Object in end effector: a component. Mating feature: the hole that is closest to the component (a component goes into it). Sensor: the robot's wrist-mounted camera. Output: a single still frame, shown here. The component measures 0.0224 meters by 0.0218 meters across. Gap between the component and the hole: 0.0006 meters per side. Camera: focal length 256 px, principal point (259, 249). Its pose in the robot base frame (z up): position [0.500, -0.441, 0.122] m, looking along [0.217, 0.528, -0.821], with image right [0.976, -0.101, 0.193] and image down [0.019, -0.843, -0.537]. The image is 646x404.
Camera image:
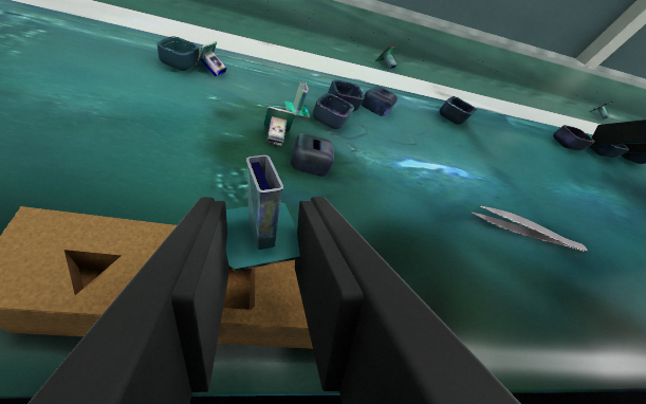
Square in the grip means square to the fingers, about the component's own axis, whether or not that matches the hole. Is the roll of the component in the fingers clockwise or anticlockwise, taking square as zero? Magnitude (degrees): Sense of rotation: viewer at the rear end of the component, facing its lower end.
Anticlockwise, 14°
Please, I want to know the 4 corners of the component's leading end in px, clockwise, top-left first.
(218, 216), (283, 206), (306, 259), (230, 275)
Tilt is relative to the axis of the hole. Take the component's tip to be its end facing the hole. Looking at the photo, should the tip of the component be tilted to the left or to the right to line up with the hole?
To the left.
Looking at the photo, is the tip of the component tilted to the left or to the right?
To the right.
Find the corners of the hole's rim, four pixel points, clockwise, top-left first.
(200, 250), (255, 256), (254, 310), (191, 305)
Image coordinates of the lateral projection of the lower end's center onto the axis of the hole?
(235, 233)
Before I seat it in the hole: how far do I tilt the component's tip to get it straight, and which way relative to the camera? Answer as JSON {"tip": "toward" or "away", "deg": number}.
{"tip": "away", "deg": 3}
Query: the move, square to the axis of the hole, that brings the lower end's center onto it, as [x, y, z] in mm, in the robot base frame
[-7.4, 1.0, 0.0]
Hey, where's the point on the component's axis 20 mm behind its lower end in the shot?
(262, 182)
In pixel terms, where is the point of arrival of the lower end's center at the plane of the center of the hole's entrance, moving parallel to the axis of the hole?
(244, 280)
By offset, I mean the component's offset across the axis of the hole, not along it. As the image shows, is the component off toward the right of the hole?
Yes
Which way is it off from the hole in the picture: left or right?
Right
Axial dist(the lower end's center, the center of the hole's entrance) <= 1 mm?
No
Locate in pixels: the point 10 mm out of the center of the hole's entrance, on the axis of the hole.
(228, 266)
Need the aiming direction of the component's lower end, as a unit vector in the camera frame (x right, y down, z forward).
[-0.02, 0.61, 0.79]
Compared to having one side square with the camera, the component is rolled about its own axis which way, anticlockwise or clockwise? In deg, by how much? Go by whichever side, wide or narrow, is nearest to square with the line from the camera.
Anticlockwise, 16°
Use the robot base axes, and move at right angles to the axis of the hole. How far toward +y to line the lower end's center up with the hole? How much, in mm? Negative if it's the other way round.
1.0
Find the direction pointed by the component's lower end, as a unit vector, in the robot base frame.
[0.16, -0.09, -0.98]
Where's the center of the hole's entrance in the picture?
(226, 278)
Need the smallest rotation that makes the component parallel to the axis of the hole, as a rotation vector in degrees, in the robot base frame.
[5, 9, 0]
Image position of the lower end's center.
(259, 237)
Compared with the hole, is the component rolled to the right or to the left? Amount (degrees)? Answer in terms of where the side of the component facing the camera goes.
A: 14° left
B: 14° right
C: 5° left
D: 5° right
B
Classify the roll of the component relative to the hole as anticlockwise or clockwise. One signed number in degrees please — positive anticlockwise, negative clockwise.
14
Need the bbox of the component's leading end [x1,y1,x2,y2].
[218, 206, 306, 275]
